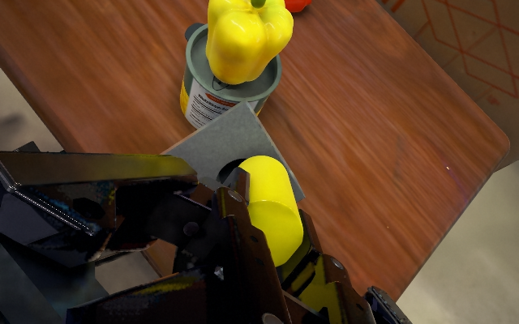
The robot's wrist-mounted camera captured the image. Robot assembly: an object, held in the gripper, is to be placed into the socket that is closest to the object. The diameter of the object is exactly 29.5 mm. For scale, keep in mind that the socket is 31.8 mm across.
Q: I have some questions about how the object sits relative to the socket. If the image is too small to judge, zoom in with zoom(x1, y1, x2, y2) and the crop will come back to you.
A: zoom(180, 70, 340, 230)
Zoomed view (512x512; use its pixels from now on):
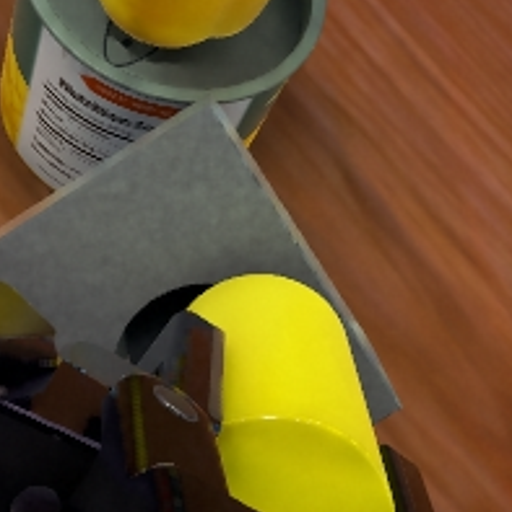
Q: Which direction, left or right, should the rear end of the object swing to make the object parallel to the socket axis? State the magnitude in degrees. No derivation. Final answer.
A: right, 1°
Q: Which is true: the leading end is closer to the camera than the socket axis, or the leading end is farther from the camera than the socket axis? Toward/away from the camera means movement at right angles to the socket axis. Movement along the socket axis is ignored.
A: closer
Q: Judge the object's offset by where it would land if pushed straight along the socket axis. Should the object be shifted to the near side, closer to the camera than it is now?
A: No
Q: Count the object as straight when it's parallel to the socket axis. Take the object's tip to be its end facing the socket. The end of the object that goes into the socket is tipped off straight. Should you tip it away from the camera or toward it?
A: away
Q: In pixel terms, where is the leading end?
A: (259, 358)
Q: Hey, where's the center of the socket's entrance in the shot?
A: (207, 375)
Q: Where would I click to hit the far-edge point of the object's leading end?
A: (261, 440)
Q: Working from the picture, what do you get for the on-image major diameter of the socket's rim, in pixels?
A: 190 px
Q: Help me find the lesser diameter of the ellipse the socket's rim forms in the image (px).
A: 180 px
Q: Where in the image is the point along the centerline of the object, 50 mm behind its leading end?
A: (269, 499)
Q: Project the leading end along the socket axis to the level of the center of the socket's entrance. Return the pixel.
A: (258, 354)
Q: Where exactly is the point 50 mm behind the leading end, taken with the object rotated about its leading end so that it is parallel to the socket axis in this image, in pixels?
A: (272, 466)
